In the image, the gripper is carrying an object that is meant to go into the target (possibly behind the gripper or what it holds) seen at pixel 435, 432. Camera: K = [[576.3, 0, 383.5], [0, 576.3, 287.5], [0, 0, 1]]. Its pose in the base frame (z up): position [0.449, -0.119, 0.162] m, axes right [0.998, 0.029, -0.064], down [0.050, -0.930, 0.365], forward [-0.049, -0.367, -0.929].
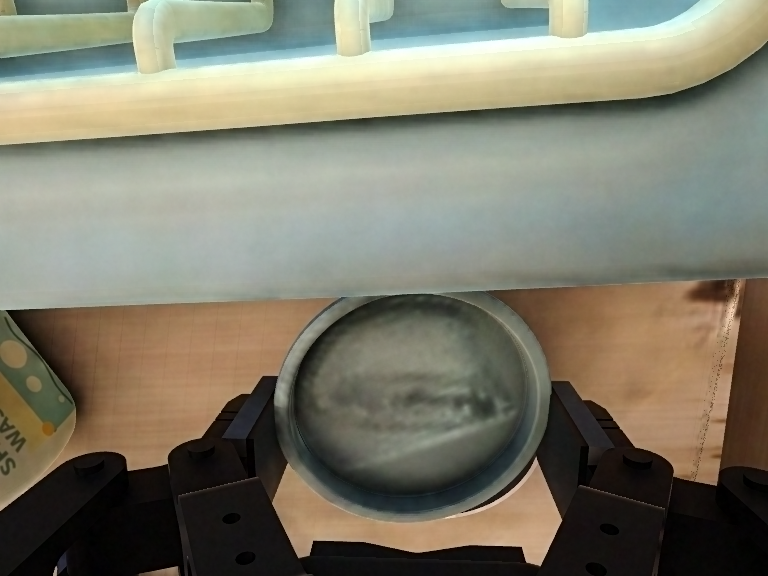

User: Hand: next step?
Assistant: Swing the object's back end 7° to the left, pivoting on its leading end. Move the object 6.4 mm to the right and 21.4 mm away from the viewer. Then slide it straight in.
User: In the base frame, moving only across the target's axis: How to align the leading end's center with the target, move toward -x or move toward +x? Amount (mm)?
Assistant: +x, 7.6 mm
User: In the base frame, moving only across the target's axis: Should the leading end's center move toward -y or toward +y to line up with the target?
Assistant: -y
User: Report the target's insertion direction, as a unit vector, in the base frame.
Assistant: [0.00, 0.00, -1.00]
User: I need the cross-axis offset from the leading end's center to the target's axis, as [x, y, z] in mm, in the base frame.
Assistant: [7.6, -21.0, 0.0]
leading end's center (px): x=410, y=393
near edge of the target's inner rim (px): x=435, y=337
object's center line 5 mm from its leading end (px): x=413, y=403
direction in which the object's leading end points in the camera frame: [-0.07, -0.34, 0.94]
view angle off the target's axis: 35°
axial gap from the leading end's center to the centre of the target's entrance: 13.8 mm
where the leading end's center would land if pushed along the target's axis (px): x=411, y=366
